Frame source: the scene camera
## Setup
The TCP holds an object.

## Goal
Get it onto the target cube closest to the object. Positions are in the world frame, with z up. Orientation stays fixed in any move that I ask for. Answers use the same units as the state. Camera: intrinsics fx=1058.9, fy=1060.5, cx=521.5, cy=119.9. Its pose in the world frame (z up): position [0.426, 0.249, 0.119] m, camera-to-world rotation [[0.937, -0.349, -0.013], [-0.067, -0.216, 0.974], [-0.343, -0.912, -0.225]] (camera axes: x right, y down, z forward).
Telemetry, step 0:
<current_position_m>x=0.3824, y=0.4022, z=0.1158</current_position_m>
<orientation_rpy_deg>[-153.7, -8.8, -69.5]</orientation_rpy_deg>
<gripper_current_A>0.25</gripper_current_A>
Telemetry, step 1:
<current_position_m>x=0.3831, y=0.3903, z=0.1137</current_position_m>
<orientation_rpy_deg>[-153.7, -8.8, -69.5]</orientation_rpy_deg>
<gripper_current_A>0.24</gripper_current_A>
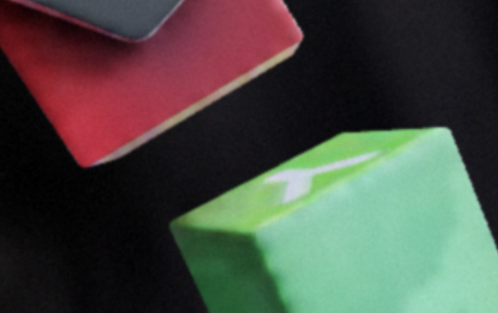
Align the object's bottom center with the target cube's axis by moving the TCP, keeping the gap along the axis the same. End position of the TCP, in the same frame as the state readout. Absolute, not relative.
x=0.3920, y=0.3894, z=0.1137
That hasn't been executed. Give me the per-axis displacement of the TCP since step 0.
x=0.0007, y=-0.0119, z=-0.0021
